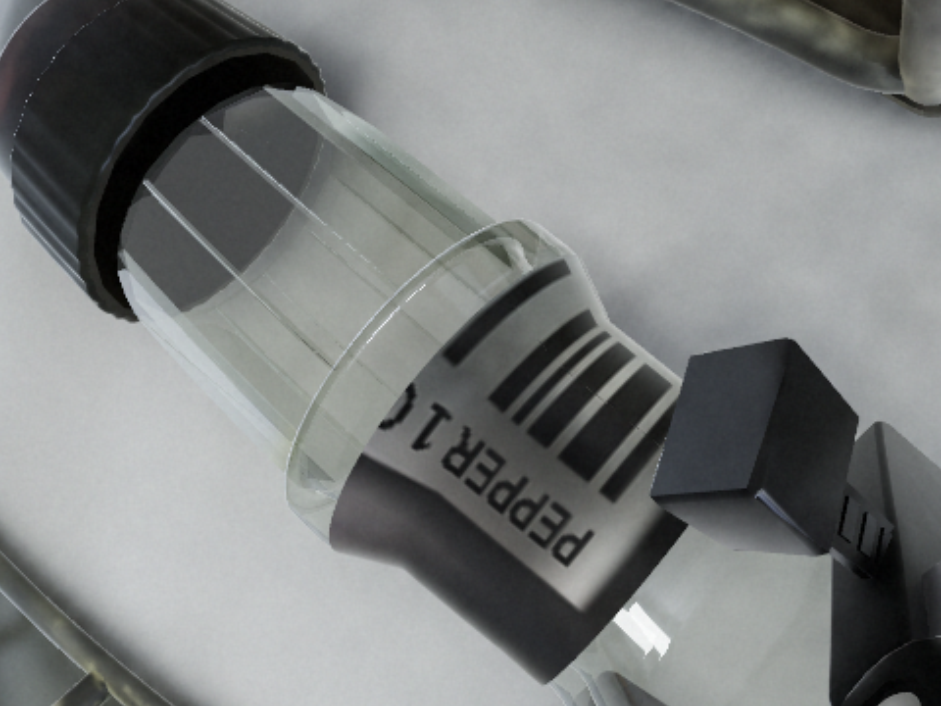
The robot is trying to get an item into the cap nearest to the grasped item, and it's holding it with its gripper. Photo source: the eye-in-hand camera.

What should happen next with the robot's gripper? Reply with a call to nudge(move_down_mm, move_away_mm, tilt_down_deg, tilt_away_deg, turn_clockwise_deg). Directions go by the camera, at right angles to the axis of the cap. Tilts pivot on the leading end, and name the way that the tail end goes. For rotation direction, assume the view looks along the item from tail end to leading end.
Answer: nudge(-0.2, 0.3, -3, 1, 0)
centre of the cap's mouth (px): x=214, y=189
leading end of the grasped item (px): x=233, y=206
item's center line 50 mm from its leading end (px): x=514, y=453
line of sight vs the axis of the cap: 52°
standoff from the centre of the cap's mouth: 4.7 mm
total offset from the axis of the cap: 0.4 mm
